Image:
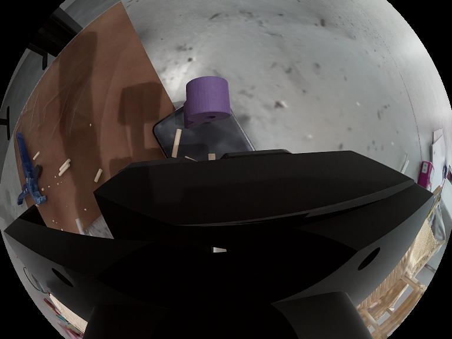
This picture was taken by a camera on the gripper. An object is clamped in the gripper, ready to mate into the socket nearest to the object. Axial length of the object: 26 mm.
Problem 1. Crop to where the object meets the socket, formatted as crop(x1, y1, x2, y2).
crop(160, 90, 260, 190)
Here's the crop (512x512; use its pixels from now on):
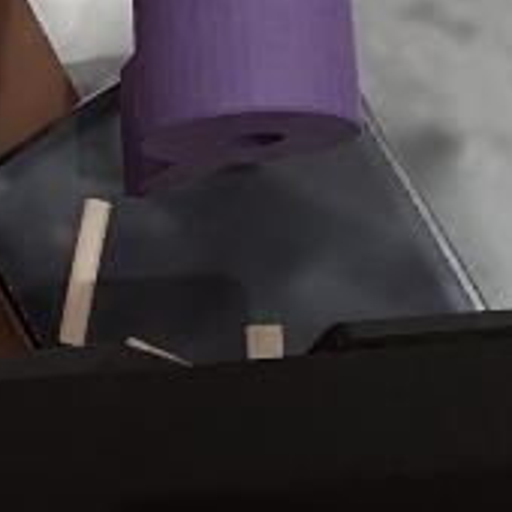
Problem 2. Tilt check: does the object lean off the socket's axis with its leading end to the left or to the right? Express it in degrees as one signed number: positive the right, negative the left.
0
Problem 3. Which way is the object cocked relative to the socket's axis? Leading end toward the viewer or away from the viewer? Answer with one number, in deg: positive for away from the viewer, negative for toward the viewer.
0
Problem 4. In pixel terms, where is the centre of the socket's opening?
[251, 140]
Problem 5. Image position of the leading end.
[263, 325]
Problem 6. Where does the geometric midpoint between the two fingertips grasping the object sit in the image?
[273, 434]
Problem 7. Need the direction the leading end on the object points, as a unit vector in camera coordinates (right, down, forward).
[-0.08, -0.99, -0.10]
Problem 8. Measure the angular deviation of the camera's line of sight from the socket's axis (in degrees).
77
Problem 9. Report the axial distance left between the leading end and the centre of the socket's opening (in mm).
26.1
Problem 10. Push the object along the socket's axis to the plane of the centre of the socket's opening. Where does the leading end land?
[248, 138]
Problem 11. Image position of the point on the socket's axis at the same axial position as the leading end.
[265, 325]
